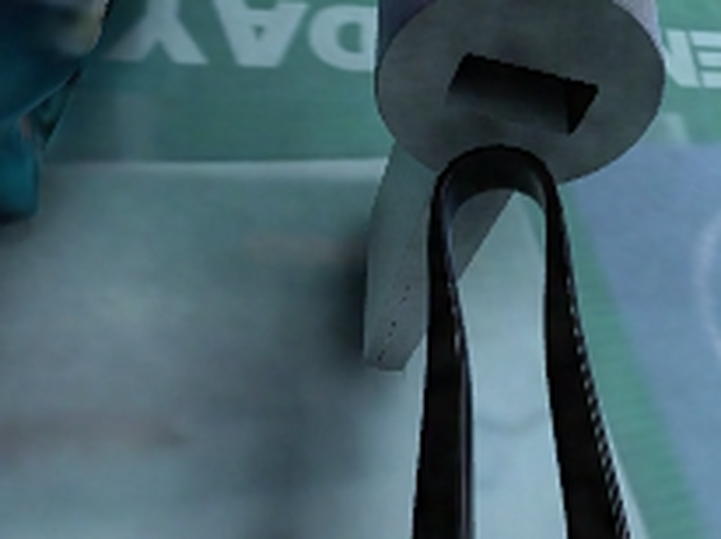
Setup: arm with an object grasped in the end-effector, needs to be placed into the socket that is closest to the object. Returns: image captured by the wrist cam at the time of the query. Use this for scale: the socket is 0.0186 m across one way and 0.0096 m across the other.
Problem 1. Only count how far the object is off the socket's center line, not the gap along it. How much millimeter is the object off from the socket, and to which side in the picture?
4.2 mm to the left
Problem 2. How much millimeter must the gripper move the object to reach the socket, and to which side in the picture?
4.2 mm to the right
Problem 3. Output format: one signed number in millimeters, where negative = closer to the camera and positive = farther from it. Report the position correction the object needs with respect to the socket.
-9.3
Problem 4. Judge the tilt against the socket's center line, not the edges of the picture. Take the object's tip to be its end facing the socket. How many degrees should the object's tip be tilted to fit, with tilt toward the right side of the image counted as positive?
2°
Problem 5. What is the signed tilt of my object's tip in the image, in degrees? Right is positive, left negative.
-2°
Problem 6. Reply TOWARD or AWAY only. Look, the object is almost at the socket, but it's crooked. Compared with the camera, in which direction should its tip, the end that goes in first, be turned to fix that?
AWAY
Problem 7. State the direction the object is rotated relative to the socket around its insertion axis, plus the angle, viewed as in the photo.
counterclockwise, 25°
